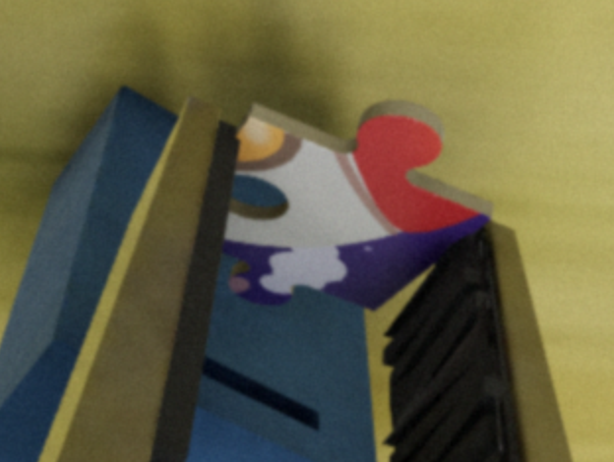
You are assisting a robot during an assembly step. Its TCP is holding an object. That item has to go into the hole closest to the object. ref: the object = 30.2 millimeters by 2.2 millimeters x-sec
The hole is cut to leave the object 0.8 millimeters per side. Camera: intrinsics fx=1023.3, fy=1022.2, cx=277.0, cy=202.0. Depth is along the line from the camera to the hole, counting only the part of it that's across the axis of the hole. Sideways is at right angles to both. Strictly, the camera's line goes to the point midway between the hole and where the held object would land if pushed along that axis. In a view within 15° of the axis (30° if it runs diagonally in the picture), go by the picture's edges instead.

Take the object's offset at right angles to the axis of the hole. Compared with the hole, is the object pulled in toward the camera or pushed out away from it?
Pushed out
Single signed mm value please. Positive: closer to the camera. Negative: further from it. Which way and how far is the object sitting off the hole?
-0.7
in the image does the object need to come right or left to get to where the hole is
right
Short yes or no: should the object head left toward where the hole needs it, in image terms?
No
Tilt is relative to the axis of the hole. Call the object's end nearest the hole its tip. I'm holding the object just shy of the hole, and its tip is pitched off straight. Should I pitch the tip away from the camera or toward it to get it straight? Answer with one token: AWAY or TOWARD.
TOWARD
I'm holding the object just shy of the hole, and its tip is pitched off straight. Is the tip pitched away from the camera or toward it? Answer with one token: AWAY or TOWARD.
AWAY
